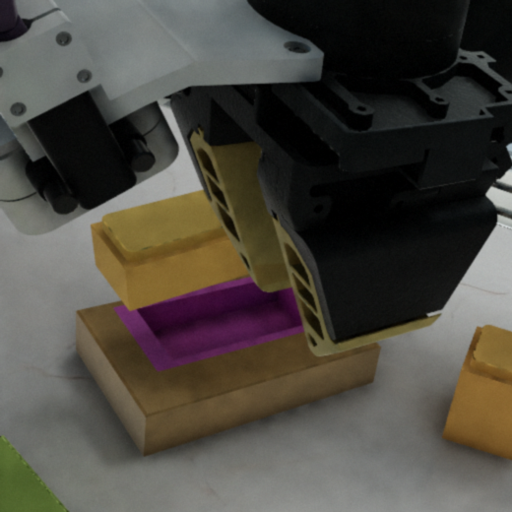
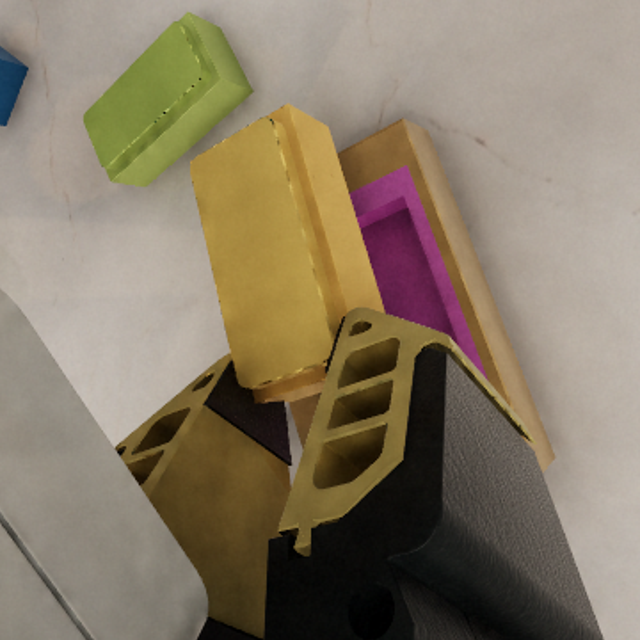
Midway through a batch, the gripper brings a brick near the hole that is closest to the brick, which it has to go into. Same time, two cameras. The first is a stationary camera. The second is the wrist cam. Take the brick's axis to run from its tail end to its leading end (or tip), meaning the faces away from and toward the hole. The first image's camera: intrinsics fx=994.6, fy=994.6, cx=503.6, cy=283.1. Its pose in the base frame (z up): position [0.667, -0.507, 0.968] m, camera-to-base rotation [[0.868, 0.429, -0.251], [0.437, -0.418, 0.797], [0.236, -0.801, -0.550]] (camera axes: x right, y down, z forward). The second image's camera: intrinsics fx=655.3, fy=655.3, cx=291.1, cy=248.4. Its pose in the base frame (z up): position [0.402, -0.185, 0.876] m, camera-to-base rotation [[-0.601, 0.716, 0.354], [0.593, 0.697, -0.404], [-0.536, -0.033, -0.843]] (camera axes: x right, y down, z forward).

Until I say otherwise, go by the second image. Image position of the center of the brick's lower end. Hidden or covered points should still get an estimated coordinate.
(309,262)

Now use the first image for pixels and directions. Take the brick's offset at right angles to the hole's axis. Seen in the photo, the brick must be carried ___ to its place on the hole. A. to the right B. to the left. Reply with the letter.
A

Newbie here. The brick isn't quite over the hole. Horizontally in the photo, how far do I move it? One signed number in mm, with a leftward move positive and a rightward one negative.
-17 mm

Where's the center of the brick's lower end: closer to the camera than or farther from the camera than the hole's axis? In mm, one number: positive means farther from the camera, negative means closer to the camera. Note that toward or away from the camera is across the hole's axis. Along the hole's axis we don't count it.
-10

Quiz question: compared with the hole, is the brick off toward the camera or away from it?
Toward it

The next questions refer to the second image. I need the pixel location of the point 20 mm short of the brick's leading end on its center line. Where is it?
(264,251)

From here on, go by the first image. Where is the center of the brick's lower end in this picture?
(193,263)

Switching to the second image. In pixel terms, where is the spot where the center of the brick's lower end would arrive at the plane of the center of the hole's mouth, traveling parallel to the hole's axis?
(365,263)

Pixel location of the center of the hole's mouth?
(390,325)

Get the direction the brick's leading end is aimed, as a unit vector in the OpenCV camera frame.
[0.55, 0.14, 0.83]

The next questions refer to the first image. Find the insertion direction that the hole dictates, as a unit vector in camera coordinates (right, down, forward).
[-0.24, 0.80, 0.55]

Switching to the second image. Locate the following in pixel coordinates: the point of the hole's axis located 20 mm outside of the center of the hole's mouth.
(359,330)

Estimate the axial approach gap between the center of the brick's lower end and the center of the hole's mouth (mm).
32 mm

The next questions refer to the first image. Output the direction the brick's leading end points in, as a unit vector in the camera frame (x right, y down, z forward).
[-0.14, 0.79, 0.60]

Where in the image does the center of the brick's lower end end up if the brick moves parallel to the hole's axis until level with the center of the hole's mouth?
(188,327)

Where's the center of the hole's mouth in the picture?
(230,314)

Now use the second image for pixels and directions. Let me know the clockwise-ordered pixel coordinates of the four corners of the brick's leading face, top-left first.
(235,178), (328,126), (402,365), (290,402)

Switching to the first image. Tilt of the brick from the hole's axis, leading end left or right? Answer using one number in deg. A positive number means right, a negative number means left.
6

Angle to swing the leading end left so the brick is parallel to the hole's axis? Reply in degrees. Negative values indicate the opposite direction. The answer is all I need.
6

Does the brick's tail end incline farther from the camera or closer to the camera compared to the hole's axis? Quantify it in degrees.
closer, 2 deg

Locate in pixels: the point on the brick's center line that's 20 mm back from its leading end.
(190,221)

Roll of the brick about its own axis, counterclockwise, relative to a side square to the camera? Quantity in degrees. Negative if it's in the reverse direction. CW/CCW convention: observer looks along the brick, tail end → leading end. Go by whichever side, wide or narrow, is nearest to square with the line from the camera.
24

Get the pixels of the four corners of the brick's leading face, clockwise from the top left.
(95,265), (248,222), (286,262), (129,311)
